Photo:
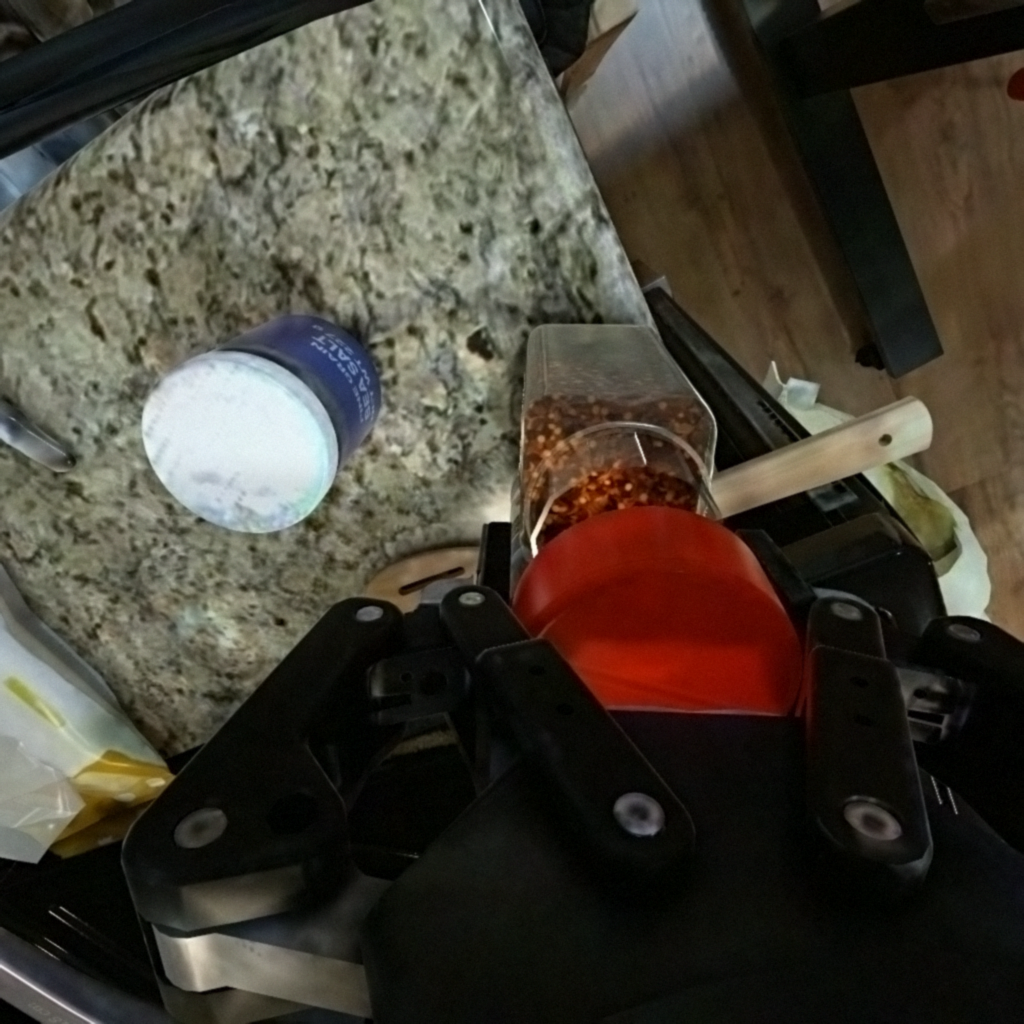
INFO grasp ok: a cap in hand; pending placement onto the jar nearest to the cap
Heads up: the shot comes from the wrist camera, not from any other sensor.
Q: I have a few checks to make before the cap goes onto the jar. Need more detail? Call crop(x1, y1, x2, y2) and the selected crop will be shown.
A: crop(460, 390, 890, 820)
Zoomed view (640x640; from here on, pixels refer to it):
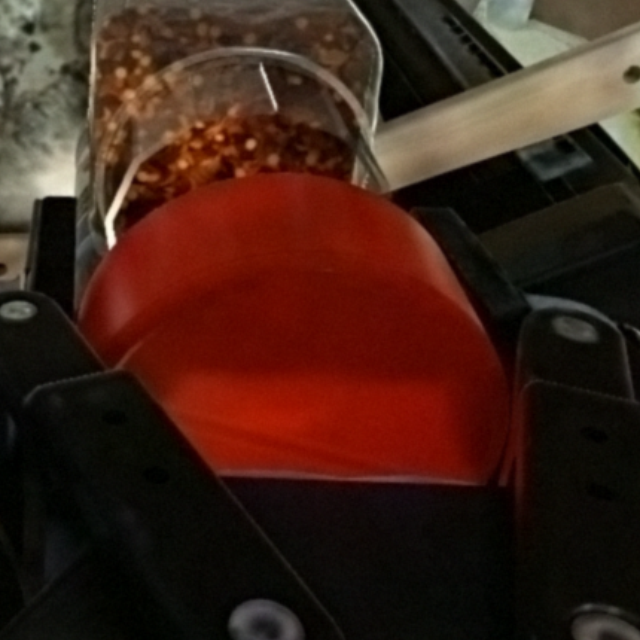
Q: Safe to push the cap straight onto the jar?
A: Yes. It's lined up and straight, so slide it straight on.
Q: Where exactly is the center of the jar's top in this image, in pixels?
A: (247, 236)
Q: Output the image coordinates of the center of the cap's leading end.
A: (264, 339)
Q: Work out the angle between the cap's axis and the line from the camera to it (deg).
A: 39
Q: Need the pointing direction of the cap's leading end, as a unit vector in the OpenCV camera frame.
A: [0.03, -0.47, 0.88]
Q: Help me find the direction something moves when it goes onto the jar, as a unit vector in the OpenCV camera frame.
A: [0.04, -0.48, 0.88]
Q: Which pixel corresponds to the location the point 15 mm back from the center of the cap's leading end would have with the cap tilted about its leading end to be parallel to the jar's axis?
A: (279, 409)
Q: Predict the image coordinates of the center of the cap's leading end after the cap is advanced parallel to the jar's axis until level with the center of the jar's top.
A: (242, 238)
